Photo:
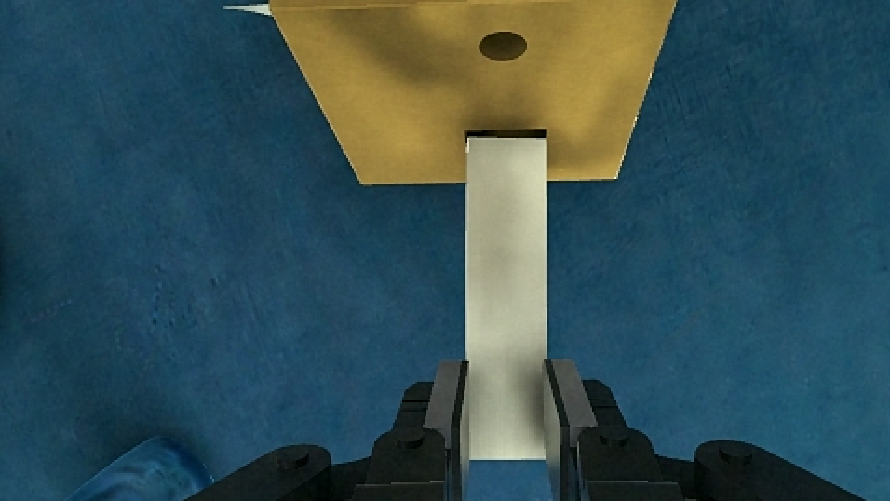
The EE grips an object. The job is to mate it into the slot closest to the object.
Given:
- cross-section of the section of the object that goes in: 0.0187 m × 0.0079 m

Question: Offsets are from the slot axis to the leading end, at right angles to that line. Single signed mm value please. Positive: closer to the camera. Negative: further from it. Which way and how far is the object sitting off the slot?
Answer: 4
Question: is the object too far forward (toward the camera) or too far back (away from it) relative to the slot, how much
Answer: too far forward, 4 mm
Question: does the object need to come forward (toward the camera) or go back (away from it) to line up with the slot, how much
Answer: back, 4 mm
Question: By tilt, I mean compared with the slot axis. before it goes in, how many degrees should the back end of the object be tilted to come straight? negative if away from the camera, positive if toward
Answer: +11°
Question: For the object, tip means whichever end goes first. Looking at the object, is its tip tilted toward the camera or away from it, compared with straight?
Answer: toward
